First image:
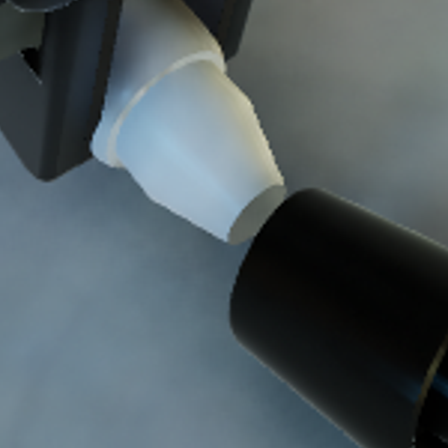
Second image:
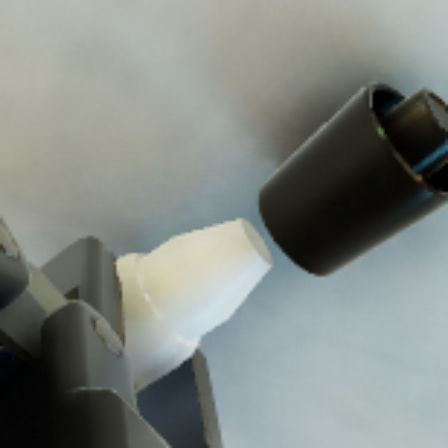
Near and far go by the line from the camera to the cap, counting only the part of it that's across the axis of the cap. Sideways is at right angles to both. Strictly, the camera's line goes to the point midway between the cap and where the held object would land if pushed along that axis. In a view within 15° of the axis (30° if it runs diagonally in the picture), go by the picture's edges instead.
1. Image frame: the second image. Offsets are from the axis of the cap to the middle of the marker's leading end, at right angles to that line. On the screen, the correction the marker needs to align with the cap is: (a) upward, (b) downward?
(b) downward

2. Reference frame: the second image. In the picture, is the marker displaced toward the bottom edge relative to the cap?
No

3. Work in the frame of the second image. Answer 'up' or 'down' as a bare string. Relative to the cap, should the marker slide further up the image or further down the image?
down

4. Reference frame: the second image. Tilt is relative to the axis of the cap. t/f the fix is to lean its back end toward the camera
false

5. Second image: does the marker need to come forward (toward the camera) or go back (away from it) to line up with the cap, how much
back, 1.8 mm

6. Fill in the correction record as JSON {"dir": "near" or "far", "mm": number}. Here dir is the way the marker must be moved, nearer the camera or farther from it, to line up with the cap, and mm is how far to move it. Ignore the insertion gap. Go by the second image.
{"dir": "far", "mm": 1.8}

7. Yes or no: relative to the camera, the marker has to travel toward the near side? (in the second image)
No
